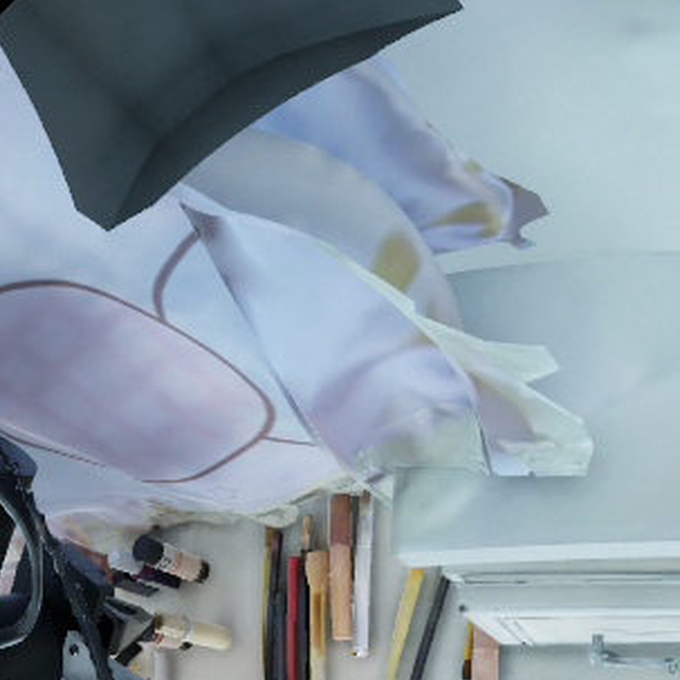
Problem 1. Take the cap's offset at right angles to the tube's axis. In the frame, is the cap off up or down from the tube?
down
